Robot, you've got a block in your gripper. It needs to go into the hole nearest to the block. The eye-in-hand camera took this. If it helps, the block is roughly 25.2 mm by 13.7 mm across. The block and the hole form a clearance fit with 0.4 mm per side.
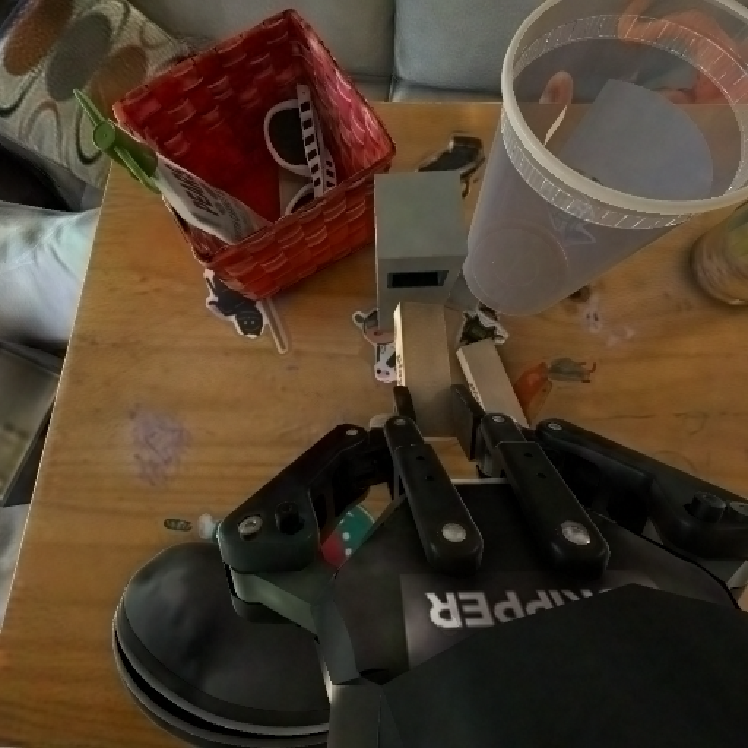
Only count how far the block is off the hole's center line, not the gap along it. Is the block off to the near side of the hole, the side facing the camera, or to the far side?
far

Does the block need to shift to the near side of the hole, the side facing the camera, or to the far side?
near

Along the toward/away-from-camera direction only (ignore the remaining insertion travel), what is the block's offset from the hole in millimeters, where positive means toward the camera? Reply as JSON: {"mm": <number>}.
{"mm": -15.4}

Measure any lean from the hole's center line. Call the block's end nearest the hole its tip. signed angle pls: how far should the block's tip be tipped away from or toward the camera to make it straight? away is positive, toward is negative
-8°

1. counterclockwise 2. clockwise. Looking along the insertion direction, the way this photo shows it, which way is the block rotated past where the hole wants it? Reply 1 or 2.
2

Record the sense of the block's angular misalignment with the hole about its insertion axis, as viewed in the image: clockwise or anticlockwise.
clockwise

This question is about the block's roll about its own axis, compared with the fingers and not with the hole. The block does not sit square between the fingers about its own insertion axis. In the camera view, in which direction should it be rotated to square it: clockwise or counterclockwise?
Counterclockwise

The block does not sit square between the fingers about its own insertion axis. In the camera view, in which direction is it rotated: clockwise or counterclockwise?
Clockwise
